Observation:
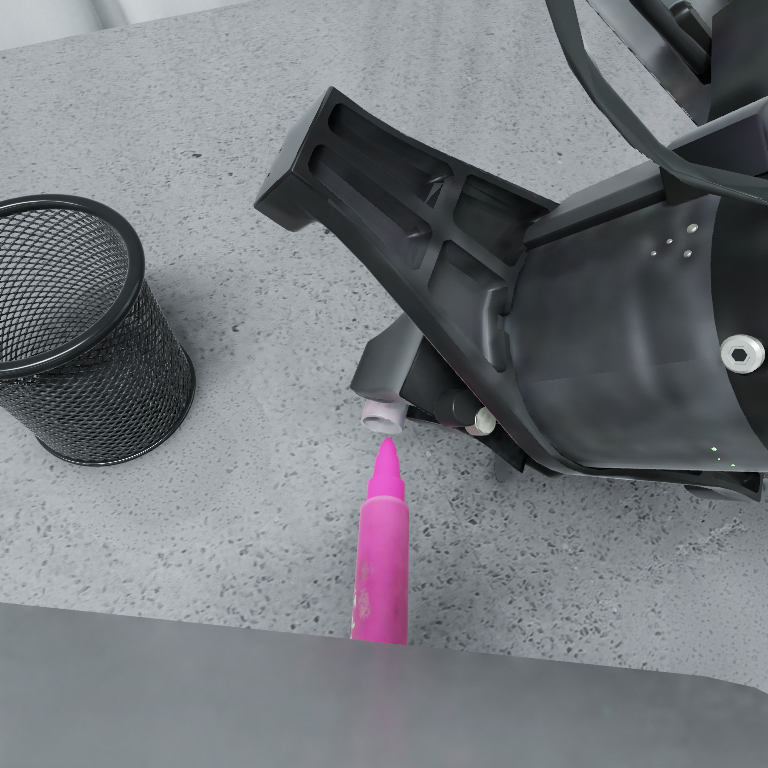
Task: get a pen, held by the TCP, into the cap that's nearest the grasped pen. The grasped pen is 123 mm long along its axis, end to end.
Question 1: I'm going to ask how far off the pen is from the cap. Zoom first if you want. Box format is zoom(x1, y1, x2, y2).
zoom(330, 360, 480, 510)
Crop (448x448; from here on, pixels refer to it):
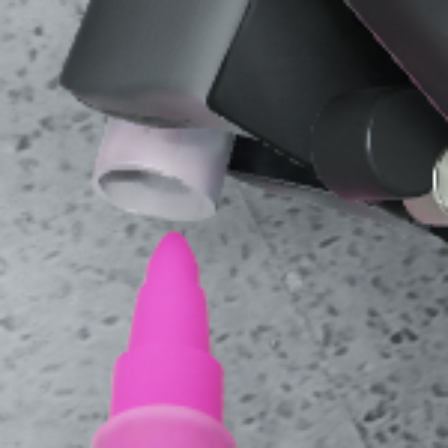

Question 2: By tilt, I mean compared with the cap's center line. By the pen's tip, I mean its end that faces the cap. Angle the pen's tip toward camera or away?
toward

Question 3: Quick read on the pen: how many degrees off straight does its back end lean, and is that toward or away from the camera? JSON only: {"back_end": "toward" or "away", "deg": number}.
{"back_end": "toward", "deg": 12.8}

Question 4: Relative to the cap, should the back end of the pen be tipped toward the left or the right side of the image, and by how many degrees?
Toward the left side, 9.8 degrees

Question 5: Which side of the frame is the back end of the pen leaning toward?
Right

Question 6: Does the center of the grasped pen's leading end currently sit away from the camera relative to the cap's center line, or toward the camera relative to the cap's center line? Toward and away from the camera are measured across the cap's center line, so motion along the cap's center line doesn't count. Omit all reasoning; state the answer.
Toward

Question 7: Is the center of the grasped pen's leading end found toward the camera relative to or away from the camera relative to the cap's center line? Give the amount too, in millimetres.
5.5 mm toward

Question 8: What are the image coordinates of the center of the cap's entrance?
(151, 193)

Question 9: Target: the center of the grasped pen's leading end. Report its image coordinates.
(174, 233)

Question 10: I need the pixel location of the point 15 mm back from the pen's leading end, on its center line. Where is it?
(168, 352)

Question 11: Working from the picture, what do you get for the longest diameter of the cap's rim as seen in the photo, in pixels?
108

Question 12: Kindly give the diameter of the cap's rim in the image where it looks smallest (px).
41

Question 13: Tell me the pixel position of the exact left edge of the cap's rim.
(98, 180)

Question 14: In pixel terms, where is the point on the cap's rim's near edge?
(156, 173)

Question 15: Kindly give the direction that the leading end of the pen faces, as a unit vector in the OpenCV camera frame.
[0.04, -0.78, 0.62]

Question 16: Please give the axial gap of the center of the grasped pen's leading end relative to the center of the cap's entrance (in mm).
6.1

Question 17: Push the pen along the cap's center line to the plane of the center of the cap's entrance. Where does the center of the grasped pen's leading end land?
(186, 183)

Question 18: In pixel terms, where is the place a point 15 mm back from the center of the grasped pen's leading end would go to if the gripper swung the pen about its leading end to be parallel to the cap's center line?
(141, 360)
